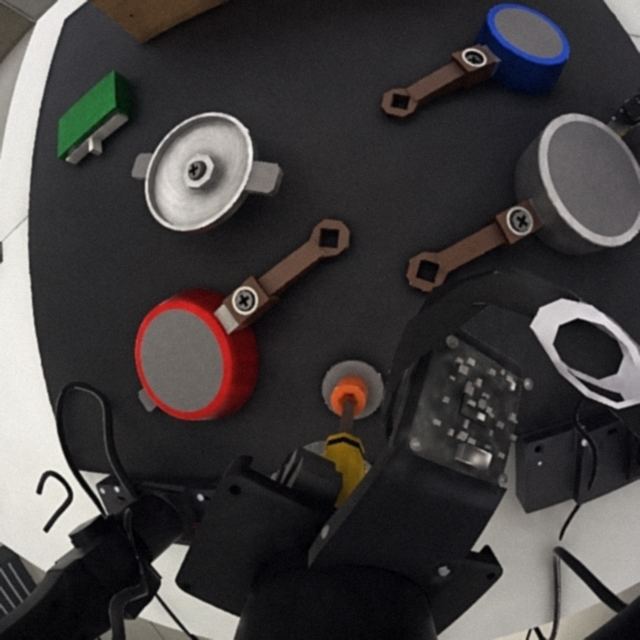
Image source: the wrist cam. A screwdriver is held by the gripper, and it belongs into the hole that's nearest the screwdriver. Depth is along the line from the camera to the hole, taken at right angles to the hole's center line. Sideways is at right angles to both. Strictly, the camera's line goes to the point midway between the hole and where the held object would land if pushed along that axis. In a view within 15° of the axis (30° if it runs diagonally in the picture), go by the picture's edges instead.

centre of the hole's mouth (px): (347, 401)
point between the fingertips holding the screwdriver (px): (340, 461)
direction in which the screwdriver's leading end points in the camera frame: [0.14, -0.23, 0.96]
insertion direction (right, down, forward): [0.21, -0.06, 0.98]
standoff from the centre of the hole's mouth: 1.9 mm
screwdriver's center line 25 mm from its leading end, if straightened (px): (345, 412)
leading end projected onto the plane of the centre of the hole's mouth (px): (349, 401)

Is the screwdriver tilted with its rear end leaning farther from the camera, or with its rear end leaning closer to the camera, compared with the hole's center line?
farther

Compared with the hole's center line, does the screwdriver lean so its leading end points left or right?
left

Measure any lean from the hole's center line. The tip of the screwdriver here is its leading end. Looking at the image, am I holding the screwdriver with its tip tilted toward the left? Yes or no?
Yes

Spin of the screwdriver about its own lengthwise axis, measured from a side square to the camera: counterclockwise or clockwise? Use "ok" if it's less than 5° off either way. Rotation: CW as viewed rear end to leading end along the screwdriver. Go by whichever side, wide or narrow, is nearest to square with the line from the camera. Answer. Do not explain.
clockwise

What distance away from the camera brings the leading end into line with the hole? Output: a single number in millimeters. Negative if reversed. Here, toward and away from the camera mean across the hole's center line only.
0.7
